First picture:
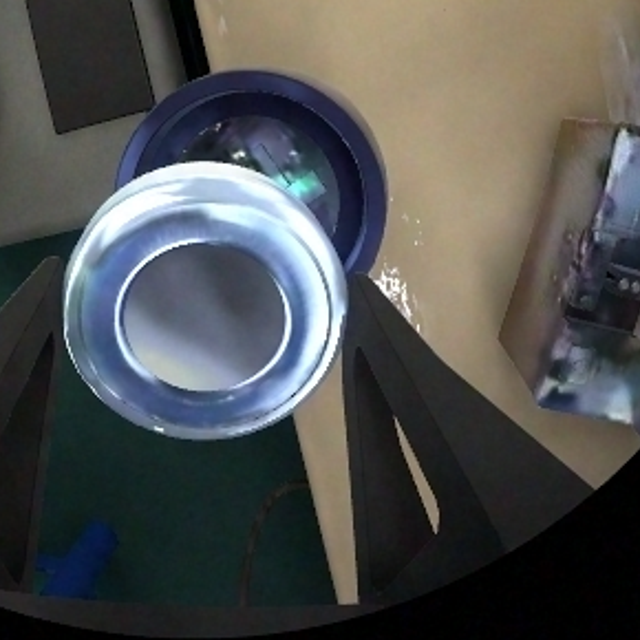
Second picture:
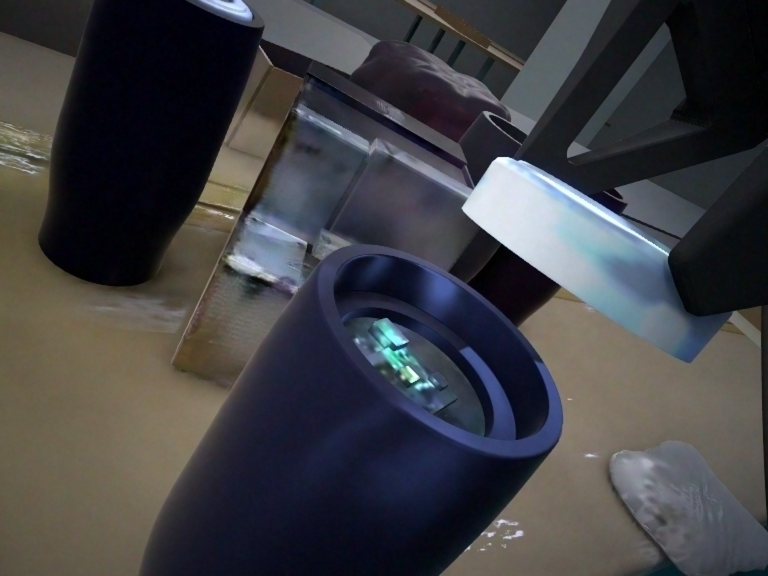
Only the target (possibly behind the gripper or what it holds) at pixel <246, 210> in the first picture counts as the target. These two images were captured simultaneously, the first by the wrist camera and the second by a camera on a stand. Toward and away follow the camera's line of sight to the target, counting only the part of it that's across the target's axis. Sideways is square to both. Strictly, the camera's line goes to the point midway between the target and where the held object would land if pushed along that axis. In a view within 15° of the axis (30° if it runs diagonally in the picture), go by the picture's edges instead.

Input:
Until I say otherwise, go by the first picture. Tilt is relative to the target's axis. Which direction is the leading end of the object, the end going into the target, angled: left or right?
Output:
left
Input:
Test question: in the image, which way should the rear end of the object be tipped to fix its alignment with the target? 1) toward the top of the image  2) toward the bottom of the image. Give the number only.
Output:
1
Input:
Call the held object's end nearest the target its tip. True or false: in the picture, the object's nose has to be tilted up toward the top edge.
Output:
False
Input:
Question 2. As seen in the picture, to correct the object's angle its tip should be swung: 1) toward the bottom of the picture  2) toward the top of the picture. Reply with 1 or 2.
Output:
1
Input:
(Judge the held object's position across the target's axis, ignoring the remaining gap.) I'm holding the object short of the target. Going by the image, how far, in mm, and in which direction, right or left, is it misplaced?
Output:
5.6 mm, left
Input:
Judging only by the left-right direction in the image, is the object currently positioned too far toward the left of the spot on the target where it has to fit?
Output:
Yes
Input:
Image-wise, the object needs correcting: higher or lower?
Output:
Higher
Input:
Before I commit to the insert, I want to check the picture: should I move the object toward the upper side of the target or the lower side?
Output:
Move it toward the upper side in the picture.
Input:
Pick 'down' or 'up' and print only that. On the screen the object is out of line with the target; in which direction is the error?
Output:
down
